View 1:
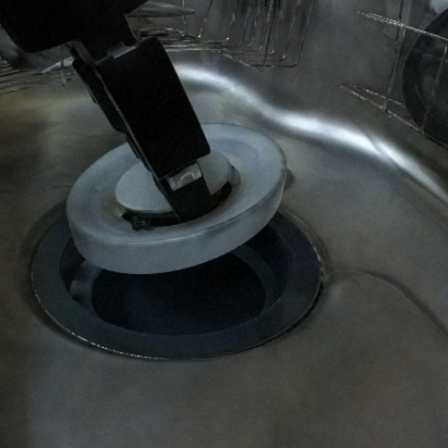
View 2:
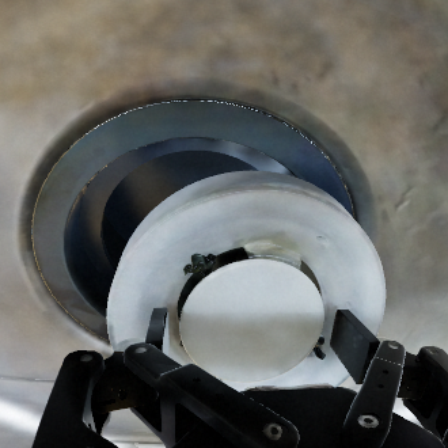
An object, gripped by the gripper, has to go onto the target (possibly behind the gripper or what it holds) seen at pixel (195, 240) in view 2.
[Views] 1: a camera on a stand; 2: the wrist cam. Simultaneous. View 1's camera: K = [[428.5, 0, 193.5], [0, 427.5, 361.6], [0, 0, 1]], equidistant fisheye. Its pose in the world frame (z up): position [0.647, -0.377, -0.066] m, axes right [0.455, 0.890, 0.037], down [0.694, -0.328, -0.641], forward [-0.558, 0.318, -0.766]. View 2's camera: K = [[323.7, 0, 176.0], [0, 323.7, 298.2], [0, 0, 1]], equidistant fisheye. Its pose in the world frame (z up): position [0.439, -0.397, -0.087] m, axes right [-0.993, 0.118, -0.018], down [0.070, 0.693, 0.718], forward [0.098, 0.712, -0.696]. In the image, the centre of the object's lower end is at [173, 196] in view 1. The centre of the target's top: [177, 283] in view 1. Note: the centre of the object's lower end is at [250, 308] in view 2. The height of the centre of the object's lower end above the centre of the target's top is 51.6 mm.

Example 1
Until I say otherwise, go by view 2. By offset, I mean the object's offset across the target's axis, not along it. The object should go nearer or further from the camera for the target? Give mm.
Nearer, 11 mm.

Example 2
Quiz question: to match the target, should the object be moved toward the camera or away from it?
Toward it

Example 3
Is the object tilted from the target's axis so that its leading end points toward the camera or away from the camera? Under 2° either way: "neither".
Away

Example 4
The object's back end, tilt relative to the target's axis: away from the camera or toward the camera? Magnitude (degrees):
Toward, 15.4°

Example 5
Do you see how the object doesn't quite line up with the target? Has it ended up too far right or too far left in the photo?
It's ended up too far right.

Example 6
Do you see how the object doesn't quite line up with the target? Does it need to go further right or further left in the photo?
It needs to go further left.
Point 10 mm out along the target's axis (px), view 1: [177, 271]
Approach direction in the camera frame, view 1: [-0.04, 0.64, 0.77]
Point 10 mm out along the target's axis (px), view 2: [195, 249]
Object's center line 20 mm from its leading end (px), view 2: [257, 330]
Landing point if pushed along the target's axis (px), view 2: [239, 248]
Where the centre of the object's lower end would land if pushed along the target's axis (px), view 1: [172, 258]

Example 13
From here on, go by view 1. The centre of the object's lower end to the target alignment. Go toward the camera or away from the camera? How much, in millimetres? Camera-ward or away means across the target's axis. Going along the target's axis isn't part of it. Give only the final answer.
Toward, 29 mm
